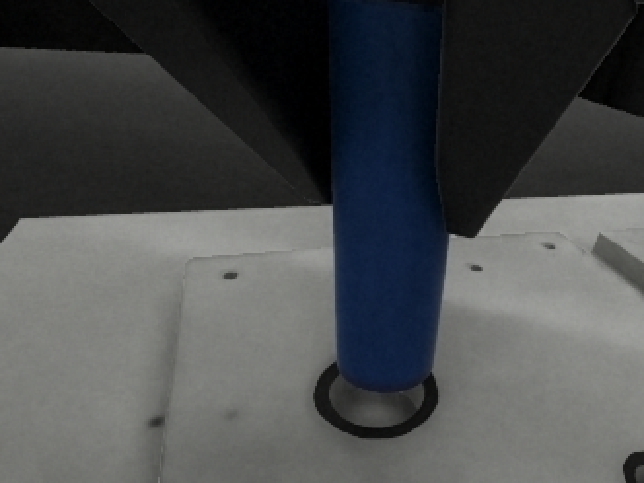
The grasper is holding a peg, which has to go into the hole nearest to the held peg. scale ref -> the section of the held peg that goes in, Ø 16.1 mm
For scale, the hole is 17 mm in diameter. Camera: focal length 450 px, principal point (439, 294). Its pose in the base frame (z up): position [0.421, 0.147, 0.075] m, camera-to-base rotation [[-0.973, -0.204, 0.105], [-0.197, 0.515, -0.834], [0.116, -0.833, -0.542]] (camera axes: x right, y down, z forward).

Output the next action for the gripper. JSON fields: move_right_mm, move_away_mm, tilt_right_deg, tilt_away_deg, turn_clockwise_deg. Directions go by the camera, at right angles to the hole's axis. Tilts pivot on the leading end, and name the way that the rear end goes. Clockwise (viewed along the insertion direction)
{"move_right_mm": -1.0, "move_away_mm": 2.2, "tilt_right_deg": 0, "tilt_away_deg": -1, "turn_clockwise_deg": 0}

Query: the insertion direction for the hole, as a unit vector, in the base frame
[0.00, 0.00, -1.00]

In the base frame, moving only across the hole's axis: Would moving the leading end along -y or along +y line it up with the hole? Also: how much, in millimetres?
-y, 1.8 mm

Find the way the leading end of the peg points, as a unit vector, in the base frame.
[-0.01, 0.01, -1.00]

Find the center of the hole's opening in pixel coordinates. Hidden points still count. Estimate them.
(377, 389)

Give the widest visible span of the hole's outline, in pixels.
96 px

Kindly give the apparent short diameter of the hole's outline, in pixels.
70 px

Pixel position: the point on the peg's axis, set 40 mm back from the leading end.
(400, 101)

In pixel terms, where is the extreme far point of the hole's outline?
(379, 357)

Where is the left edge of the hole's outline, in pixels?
(328, 387)

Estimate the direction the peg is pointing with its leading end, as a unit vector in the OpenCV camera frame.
[-0.11, 0.84, 0.53]

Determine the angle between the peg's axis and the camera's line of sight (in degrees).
49°

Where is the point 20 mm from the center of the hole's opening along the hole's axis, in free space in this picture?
(382, 297)

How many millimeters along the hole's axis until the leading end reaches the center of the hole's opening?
9.0 mm

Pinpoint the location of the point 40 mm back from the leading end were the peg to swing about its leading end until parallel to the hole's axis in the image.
(402, 102)

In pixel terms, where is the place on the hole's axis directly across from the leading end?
(379, 351)

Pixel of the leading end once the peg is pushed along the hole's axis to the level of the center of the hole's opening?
(382, 398)
